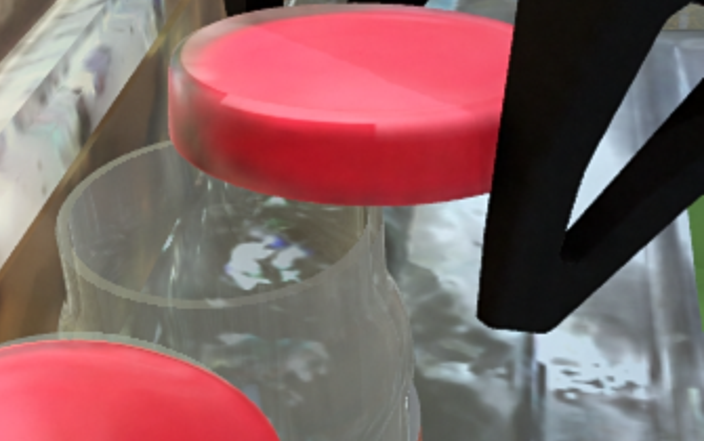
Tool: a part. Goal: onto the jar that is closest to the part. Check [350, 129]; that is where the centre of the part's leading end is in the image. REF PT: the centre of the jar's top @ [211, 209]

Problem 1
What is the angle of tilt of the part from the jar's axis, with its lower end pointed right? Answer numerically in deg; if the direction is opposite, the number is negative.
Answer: -5

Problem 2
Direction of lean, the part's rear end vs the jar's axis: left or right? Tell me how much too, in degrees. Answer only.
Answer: Right, 5°
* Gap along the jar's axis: 13 mm

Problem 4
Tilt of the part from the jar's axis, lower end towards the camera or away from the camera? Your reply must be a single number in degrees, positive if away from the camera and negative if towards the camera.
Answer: -7

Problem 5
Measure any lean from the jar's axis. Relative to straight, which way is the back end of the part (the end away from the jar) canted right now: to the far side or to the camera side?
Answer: Far side
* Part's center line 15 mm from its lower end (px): [354, 55]
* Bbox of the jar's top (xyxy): [55, 131, 383, 306]
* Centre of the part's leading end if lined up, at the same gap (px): [205, 154]
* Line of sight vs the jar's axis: 57°
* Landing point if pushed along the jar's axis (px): [352, 186]
